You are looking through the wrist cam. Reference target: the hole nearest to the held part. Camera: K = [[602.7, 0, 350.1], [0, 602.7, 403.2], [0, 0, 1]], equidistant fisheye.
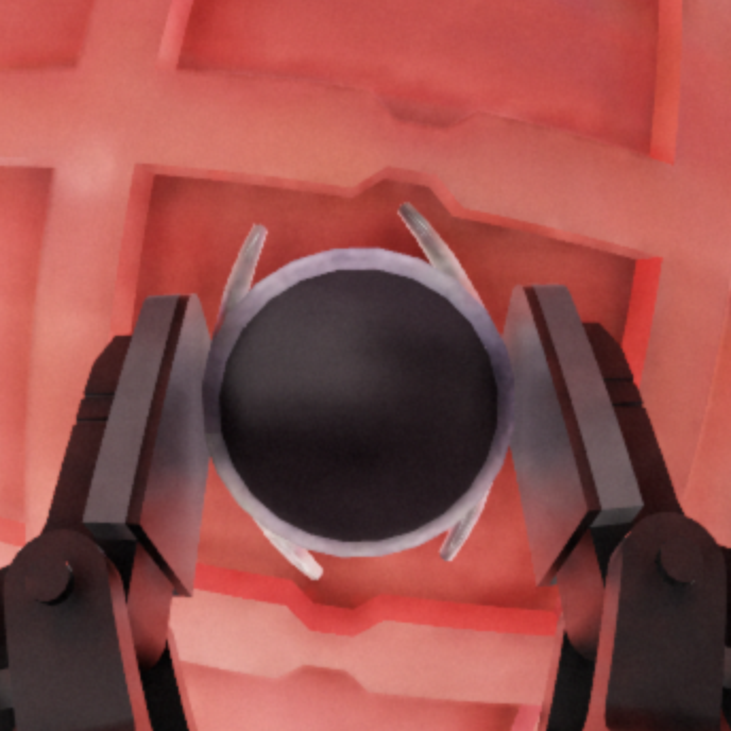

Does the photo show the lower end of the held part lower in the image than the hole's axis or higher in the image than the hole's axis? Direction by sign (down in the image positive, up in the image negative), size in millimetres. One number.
-3.7
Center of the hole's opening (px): (370, 418)
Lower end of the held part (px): (357, 398)
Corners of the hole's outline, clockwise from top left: (138, 136), (667, 232), (563, 655), (93, 585)
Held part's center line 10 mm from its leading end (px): (359, 410)
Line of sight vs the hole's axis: 12°
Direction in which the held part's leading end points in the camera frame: [-0.01, -0.19, 0.98]
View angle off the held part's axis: 10°
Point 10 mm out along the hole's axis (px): (372, 432)
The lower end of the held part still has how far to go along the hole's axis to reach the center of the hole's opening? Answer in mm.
Unclear when looking along the axis: about 0 to 11 mm. A side view would settle it.
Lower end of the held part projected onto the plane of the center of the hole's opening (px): (357, 396)
